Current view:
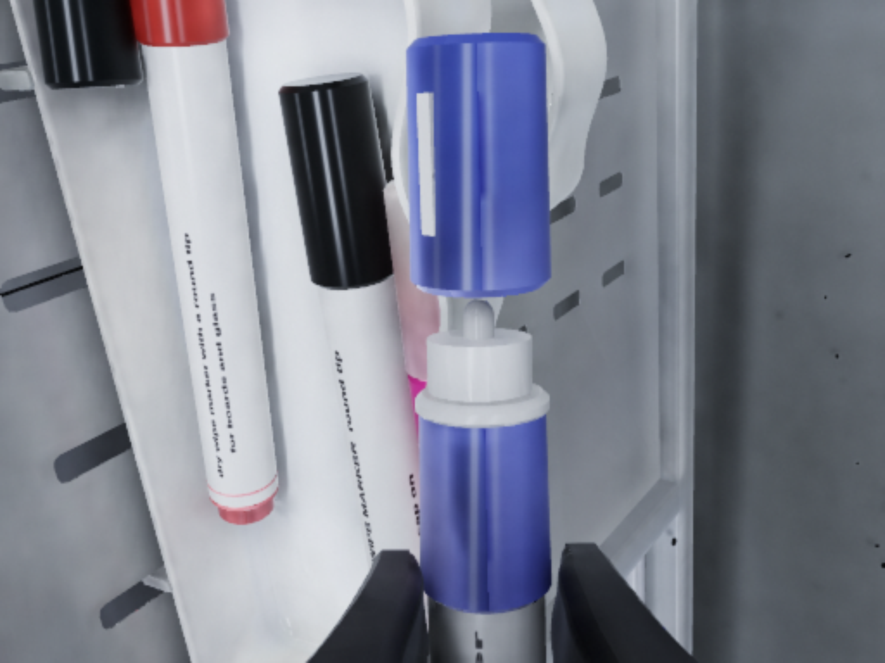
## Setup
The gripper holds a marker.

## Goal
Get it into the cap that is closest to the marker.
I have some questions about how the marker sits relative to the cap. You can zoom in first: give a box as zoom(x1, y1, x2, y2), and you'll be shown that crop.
zoom(240, 163, 740, 663)
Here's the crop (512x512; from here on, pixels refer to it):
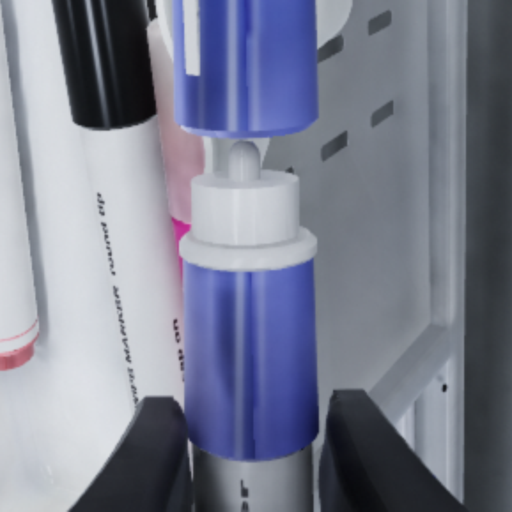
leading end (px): (243, 139)
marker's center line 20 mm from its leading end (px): (247, 295)
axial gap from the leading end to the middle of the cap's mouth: 2.0 mm
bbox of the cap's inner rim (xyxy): [186, 114, 306, 137]
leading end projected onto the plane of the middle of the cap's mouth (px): (243, 124)
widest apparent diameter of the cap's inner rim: 120 px
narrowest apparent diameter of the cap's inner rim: 23 px
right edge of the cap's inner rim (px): (308, 123)
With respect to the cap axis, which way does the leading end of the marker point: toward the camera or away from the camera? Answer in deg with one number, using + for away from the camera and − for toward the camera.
4.3
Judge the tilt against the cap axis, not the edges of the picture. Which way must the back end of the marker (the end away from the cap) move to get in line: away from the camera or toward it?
Away from the camera
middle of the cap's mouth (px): (246, 125)
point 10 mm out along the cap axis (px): (248, 203)
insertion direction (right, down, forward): [-0.03, -0.97, -0.24]
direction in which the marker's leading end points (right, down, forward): [-0.03, -0.98, -0.17]
